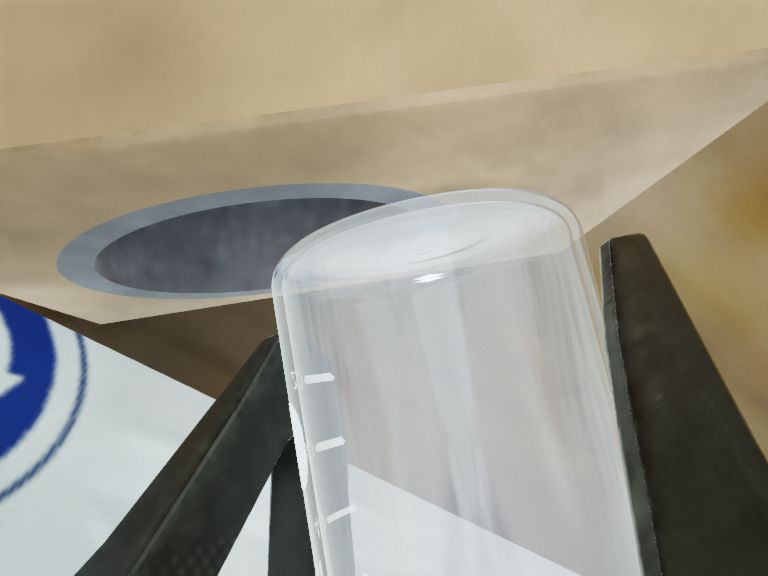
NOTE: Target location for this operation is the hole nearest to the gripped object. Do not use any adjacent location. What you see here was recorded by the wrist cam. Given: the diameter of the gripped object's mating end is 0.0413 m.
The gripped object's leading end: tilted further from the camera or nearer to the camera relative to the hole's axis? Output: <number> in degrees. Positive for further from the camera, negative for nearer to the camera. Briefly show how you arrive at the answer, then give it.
Leading end at (418, 235)
30 mm back along its center line: (464, 459)
If it were straight, that would be at (460, 460)
The difference has a component of 0.1 px further from the camera
At about 1.46 px/mm, that's 0.1 / 1.46 = 0.1 mm
Its back end leans asin(0.1 / 30) = 0° that way
Answer: 0
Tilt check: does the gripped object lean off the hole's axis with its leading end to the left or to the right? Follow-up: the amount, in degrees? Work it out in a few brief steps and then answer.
Leading end at (418, 235)
30 mm back along its center line: (464, 459)
If it were straight, that would be at (460, 460)
The difference has a component of 3.8 px to the right
At about 7.81 px/mm, that's 3.8 / 7.81 = 0.5 mm
Its back end leans asin(0.5 / 30) = 1° that way, so its leading end points to the left
Answer: 1 deg left
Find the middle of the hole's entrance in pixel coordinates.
(268, 255)
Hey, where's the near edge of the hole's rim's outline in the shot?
(233, 204)
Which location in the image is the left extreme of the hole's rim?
(109, 280)
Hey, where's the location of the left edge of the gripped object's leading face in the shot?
(278, 260)
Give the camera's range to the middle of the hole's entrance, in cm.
8.1 cm
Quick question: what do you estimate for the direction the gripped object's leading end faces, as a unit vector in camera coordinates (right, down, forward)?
[-0.18, -0.97, 0.18]
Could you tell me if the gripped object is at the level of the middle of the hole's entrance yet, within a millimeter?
yes
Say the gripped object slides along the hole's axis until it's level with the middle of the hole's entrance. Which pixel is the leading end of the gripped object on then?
(418, 232)
